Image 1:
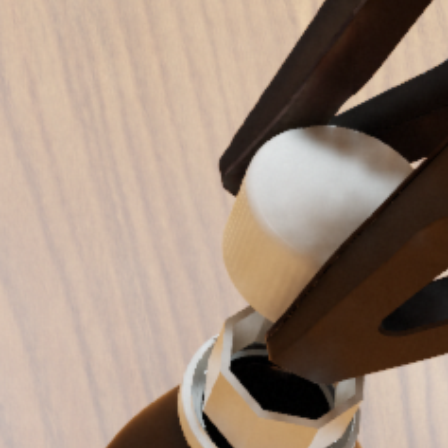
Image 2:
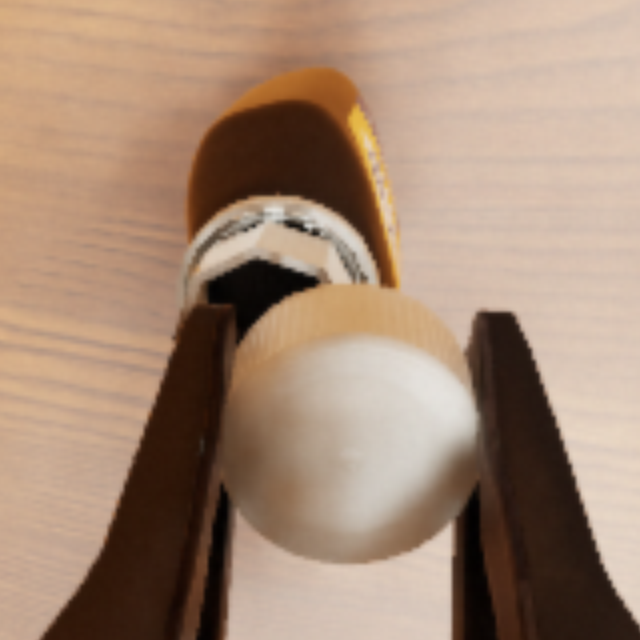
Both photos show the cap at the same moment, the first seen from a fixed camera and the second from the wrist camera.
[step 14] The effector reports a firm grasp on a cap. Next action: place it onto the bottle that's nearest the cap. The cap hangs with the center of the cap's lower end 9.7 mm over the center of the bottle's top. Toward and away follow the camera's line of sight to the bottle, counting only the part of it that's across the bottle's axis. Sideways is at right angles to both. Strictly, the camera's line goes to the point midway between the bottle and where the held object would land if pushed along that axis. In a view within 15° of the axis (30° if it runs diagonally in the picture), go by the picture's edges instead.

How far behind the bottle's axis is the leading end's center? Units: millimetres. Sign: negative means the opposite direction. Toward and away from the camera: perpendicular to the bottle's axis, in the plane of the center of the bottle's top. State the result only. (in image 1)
+11.8

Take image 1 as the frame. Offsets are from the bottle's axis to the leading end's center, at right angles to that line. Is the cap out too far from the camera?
Yes

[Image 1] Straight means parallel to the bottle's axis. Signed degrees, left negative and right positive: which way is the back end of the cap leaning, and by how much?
-2°

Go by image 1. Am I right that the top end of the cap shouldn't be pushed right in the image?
No

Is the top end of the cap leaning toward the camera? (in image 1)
No

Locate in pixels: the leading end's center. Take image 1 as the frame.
(315, 259)

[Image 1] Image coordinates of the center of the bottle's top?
(294, 359)

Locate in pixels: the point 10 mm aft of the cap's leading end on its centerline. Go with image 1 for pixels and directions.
(332, 219)

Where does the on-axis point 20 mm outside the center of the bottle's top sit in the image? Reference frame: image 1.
(329, 289)

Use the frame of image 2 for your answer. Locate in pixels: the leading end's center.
(349, 397)

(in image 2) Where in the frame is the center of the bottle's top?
(263, 335)

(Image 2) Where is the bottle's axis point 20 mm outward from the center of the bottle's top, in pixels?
(240, 401)

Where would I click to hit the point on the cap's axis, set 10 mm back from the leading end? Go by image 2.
(350, 435)

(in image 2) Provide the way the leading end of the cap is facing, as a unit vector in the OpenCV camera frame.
[0.10, -0.32, 0.94]

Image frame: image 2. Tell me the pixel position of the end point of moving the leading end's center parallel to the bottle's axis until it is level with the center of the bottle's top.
(352, 365)

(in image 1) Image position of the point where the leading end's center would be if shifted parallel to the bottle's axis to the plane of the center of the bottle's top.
(299, 293)

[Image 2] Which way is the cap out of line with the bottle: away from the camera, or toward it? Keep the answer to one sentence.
It is out of line away from the camera.

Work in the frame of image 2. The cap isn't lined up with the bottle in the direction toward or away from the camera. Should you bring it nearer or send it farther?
Nearer
